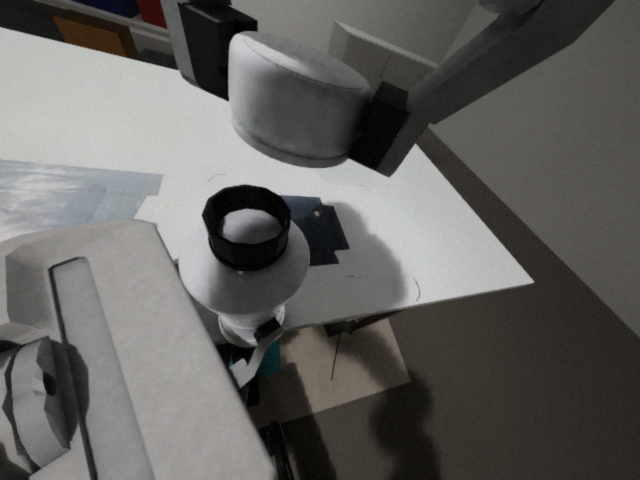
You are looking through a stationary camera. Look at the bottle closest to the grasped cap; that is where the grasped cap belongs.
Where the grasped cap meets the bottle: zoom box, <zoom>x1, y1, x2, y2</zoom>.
<zoom>100, 10, 410, 320</zoom>
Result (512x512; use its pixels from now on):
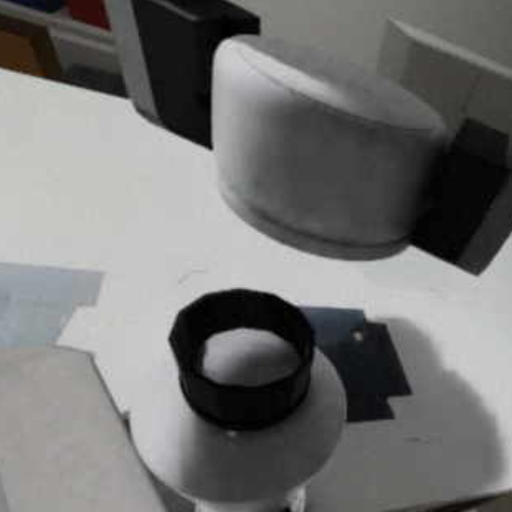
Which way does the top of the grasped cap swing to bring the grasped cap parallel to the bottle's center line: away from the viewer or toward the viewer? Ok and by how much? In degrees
0°
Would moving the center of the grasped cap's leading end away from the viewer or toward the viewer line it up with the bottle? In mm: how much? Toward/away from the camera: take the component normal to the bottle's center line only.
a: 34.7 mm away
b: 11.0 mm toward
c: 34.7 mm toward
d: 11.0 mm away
b
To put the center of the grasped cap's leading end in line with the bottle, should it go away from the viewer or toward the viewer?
Toward
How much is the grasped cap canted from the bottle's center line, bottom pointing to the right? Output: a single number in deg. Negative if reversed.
0
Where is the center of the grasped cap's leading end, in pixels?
(323, 201)
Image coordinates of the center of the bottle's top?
(247, 334)
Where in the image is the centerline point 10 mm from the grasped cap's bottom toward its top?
(333, 145)
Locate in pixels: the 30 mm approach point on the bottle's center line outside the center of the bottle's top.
(244, 218)
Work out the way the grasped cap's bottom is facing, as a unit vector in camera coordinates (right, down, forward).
[-0.28, 0.57, 0.78]
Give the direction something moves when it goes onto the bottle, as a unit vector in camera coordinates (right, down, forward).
[-0.27, 0.56, 0.78]
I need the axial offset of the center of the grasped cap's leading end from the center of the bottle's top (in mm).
30.9
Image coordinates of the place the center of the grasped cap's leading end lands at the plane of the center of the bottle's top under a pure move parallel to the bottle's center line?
(305, 311)
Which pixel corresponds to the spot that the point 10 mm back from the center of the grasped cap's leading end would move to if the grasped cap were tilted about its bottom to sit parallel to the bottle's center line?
(333, 145)
